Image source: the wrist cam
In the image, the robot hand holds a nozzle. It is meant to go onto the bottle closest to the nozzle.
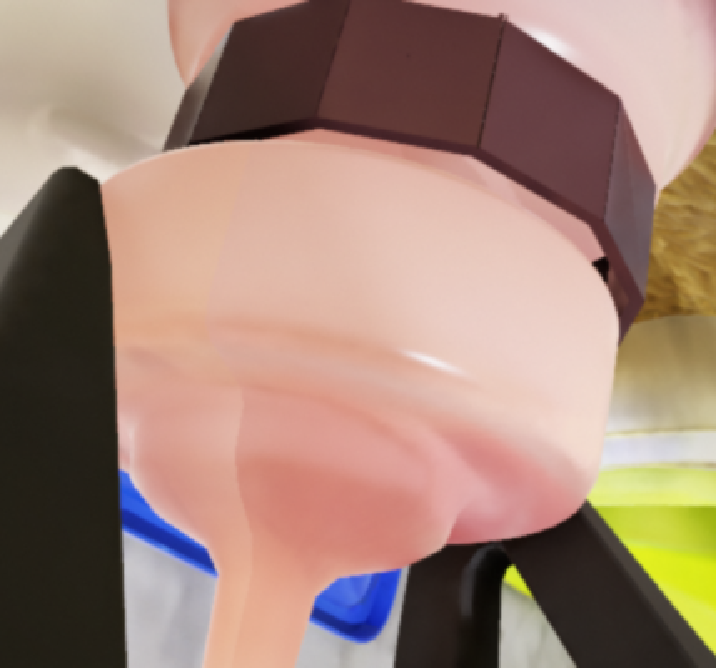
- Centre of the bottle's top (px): (382, 286)
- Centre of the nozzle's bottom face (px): (337, 305)
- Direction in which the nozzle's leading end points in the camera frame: [0.20, -0.88, 0.44]
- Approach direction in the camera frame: [0.22, -0.87, 0.44]
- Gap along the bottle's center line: 1.7 mm
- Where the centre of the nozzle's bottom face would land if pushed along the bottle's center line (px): (340, 291)
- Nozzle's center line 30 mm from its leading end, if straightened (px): (263, 593)
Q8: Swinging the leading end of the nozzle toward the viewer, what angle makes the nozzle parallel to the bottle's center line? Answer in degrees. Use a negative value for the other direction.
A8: 0
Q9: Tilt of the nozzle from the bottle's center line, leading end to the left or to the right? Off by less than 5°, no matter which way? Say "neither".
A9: neither
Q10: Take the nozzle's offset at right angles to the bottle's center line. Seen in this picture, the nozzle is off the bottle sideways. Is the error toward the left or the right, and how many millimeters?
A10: Toward the left, 4.1 mm
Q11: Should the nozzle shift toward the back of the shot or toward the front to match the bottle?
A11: Toward the front
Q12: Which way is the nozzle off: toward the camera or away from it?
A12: Away from the camera, 3.1 mm.
